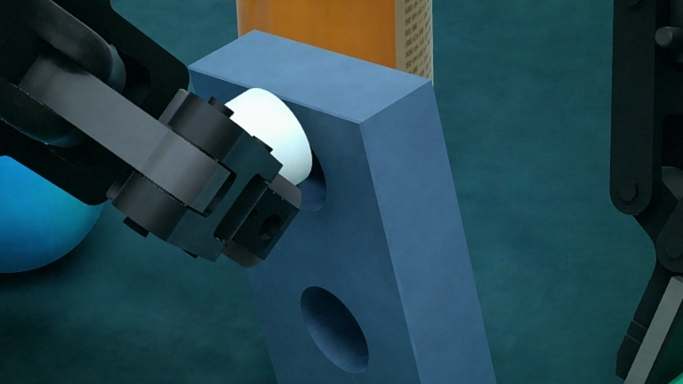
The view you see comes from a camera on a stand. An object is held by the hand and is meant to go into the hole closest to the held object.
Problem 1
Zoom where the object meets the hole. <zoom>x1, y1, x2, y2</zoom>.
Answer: <zoom>210, 0, 510, 300</zoom>
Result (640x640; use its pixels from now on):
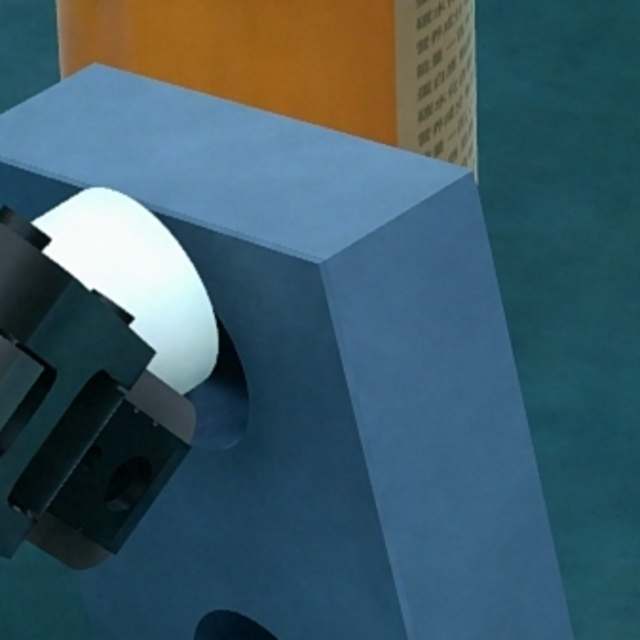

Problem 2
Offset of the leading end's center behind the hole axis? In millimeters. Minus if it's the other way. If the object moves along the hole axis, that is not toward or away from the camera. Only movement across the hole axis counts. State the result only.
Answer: -13.1

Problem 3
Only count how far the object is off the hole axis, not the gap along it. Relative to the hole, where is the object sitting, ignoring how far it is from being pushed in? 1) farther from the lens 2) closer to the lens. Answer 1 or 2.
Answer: 2
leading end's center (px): (142, 286)
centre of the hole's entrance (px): (172, 351)
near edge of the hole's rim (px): (222, 322)
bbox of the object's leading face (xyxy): [67, 187, 218, 385]
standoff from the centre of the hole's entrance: 6.5 mm
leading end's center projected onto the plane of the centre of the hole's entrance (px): (185, 261)
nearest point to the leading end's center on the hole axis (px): (130, 376)
